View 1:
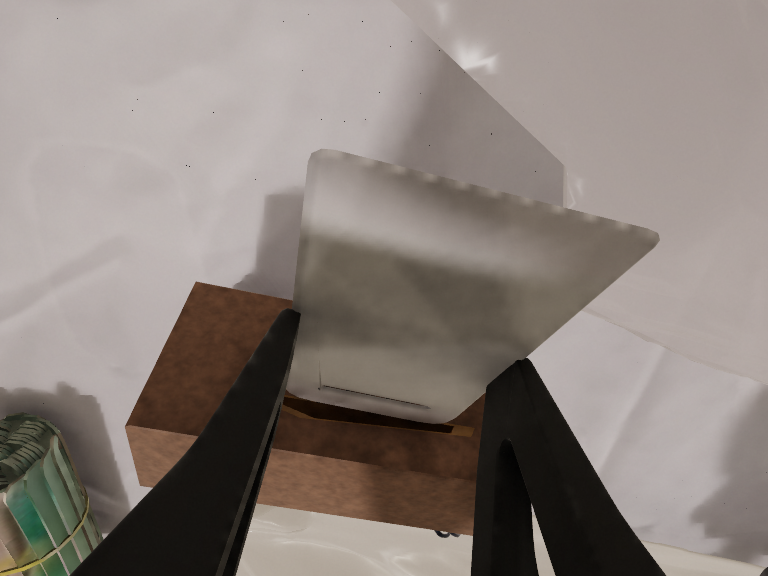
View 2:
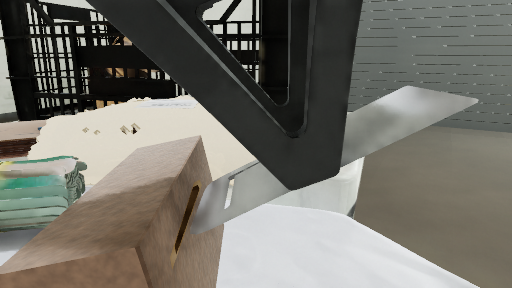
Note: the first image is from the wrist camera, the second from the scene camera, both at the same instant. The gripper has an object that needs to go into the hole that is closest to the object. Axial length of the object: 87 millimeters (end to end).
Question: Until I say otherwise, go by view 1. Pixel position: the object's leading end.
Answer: (365, 411)
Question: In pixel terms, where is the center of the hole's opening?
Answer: (368, 419)
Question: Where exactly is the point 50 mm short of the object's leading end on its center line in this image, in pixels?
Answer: (415, 329)
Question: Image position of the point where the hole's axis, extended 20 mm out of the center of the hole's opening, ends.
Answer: (385, 374)
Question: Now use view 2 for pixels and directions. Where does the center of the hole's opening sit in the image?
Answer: (188, 209)
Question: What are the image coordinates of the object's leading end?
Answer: (197, 207)
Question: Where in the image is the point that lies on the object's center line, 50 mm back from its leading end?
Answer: (331, 142)
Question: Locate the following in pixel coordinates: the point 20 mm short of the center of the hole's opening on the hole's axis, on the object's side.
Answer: (246, 197)
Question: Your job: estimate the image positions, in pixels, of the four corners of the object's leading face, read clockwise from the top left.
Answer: (204, 187), (205, 188), (187, 234), (186, 232)
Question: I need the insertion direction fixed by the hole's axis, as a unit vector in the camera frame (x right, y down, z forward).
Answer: [-0.98, 0.20, 0.03]
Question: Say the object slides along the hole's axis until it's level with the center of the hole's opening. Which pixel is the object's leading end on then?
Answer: (189, 208)
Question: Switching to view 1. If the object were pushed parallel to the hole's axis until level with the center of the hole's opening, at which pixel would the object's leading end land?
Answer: (363, 416)
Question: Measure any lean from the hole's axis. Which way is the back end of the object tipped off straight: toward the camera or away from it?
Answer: The back end is tipped toward the camera.
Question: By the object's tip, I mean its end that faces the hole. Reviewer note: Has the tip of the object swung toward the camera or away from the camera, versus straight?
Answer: The tip has swung 15° away from the camera.
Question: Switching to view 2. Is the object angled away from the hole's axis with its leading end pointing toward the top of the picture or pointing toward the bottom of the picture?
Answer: Down
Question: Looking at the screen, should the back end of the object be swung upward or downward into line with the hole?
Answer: downward
